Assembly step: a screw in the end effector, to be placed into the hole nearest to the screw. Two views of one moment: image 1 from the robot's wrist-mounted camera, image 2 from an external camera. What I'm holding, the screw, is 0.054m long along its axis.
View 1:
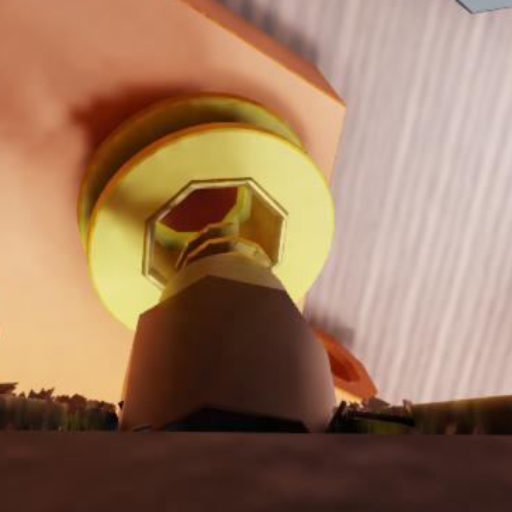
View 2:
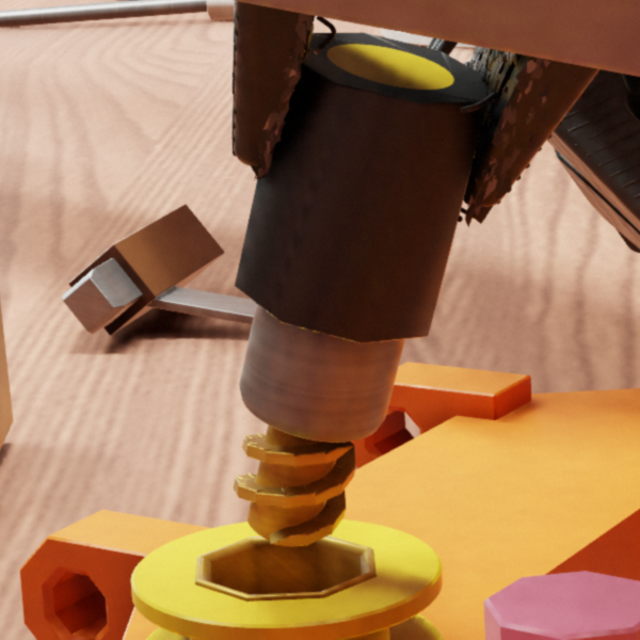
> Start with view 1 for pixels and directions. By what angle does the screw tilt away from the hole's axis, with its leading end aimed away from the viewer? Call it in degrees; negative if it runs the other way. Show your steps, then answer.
Leading end at (224, 262)
30 mm back along its center line: (225, 378)
If it were straight, that would be at (293, 417)
The difference has a component of 54.6 px toward the viewer
At about 7.06 px/mm, that's 54.6 / 7.06 = 7.7 mm
Its tail end leans asin(7.7 / 30) = 15° that way, so its leading end points away from the viewer
So: 15

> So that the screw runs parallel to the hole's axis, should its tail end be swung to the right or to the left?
Right

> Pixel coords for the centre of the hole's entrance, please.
(215, 244)

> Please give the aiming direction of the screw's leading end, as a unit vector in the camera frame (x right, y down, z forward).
[-0.03, -0.23, 0.97]

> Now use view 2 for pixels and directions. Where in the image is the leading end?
(282, 527)

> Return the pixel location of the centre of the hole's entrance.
(285, 564)

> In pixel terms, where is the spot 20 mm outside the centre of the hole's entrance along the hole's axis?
(275, 387)

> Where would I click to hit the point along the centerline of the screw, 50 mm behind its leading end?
(382, 99)

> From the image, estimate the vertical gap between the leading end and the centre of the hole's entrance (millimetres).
4.2 mm

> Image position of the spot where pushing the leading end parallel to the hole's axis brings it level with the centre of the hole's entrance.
(284, 563)

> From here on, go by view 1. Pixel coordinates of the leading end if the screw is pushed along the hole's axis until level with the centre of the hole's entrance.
(216, 245)
